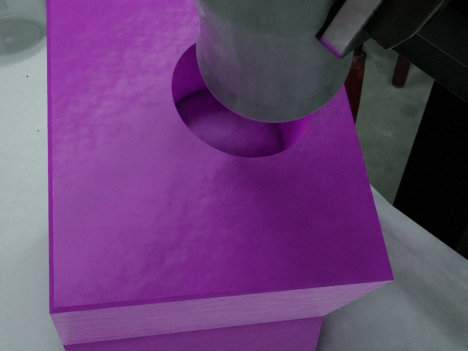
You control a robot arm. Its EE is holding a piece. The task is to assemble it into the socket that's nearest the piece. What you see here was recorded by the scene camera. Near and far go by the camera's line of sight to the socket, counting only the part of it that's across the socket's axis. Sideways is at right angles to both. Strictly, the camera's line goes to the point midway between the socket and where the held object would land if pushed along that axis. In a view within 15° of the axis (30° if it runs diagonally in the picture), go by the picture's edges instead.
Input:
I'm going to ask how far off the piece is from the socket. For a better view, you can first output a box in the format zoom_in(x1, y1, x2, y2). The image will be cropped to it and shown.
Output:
zoom_in(120, 0, 390, 270)
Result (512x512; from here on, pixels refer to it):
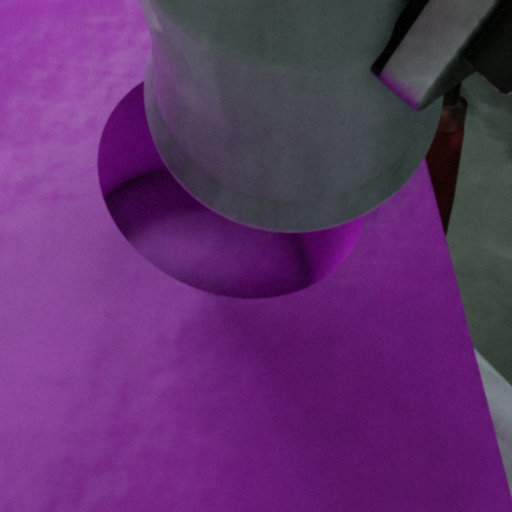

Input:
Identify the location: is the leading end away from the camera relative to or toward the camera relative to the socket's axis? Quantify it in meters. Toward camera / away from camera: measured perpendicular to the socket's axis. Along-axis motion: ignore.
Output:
Toward, 0.0001 m

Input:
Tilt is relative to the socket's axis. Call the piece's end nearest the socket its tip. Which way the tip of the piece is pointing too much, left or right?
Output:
It points too much to the right.

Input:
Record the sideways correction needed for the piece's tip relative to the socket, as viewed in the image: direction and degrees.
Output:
Left, 9°

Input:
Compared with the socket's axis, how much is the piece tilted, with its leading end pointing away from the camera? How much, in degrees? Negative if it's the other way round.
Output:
19

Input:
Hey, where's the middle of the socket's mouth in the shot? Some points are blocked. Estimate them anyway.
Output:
(235, 174)

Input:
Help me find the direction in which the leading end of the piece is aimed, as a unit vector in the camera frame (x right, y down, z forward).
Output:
[0.05, 0.18, 0.98]

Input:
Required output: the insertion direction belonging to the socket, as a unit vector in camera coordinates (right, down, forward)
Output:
[-0.22, 0.41, 0.89]

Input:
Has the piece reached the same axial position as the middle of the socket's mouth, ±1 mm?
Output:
No

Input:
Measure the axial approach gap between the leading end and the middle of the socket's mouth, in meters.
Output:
0.0249 m

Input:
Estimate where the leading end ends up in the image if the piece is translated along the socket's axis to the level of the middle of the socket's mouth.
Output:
(251, 182)

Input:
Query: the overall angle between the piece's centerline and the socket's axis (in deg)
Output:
21 degrees
